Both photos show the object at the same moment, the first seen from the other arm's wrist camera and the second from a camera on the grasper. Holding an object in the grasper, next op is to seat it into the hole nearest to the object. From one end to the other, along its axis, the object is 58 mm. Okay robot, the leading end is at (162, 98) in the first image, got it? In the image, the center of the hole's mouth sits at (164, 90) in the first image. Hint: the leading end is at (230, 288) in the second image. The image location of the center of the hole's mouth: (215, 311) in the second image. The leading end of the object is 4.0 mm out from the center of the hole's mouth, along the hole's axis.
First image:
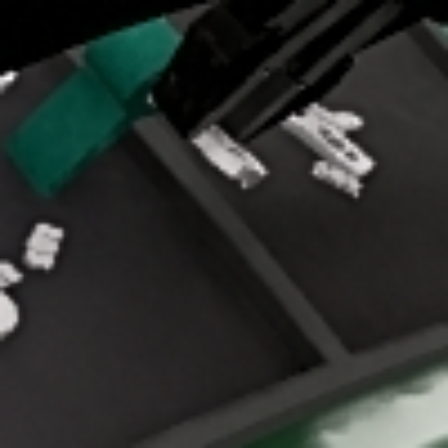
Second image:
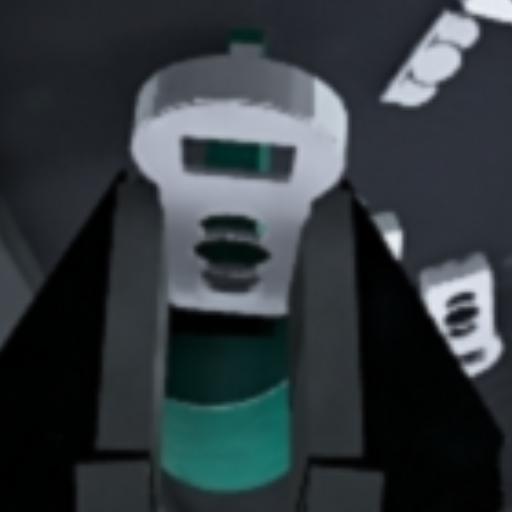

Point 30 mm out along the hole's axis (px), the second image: (197, 192)
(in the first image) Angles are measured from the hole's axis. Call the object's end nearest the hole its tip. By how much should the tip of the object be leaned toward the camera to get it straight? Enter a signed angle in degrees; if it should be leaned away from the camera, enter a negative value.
8°
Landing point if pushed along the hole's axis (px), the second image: (232, 302)
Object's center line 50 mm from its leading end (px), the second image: (241, 112)
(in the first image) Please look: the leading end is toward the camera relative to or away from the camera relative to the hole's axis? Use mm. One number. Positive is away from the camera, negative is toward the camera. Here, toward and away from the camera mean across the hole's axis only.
-2
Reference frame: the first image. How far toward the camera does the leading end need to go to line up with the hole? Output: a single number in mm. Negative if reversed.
-2
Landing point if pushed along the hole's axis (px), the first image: (157, 92)
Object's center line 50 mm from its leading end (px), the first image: (239, 168)
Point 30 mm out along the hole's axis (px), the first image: (204, 140)
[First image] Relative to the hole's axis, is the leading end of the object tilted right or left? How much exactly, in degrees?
Left, 7 degrees
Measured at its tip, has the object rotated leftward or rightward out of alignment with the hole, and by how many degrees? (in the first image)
Leftward, 7°
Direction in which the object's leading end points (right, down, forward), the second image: [-0.04, 0.39, 0.92]
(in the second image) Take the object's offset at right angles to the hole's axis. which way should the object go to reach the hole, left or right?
left
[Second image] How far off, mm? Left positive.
-3 mm
